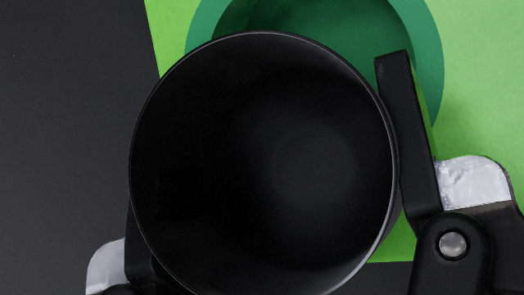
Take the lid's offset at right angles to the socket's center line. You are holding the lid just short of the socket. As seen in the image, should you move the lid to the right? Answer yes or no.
No

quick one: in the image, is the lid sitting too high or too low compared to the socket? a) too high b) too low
b

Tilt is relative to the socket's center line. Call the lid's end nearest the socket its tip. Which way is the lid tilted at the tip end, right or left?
Right

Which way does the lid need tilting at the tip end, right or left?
Left

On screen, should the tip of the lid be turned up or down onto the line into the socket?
up

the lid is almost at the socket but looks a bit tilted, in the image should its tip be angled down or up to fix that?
its tip should be angled up.
